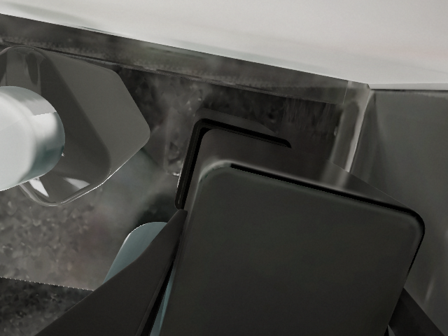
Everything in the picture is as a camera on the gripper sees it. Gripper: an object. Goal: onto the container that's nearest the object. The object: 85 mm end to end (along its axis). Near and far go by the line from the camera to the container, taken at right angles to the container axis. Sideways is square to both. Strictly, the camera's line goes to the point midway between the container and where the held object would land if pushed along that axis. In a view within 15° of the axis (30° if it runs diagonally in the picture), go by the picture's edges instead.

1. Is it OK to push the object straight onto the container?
No. Shift the object 5 mm to the left and 3 mm nearer to the camera. Then guide it straight on.
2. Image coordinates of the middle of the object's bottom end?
(252, 203)
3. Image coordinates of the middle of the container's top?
(233, 179)
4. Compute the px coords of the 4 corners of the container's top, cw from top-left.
(200, 122), (291, 147), (264, 232), (176, 211)
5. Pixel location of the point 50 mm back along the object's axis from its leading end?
(268, 242)
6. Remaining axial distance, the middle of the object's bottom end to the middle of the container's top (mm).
46 mm
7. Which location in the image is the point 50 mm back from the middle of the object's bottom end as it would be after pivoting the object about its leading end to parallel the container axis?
(270, 243)
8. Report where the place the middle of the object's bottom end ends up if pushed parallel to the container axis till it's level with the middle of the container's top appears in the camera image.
(242, 180)
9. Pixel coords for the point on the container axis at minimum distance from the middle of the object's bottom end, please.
(241, 202)
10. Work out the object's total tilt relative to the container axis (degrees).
1 degree
